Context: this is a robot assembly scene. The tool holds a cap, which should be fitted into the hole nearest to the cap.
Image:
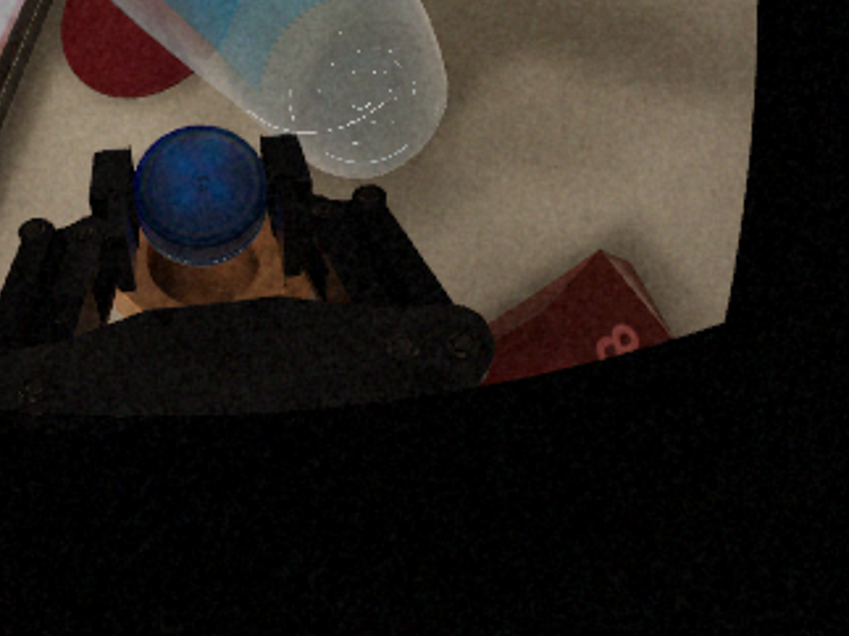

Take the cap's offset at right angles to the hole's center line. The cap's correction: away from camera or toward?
Away from the camera.
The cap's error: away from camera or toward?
Toward the camera.
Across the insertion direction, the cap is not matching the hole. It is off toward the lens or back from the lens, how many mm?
Toward the lens, 2.1 mm.
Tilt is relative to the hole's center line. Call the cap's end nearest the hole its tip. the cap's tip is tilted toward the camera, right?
no
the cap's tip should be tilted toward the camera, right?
yes
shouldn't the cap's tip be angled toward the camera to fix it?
yes
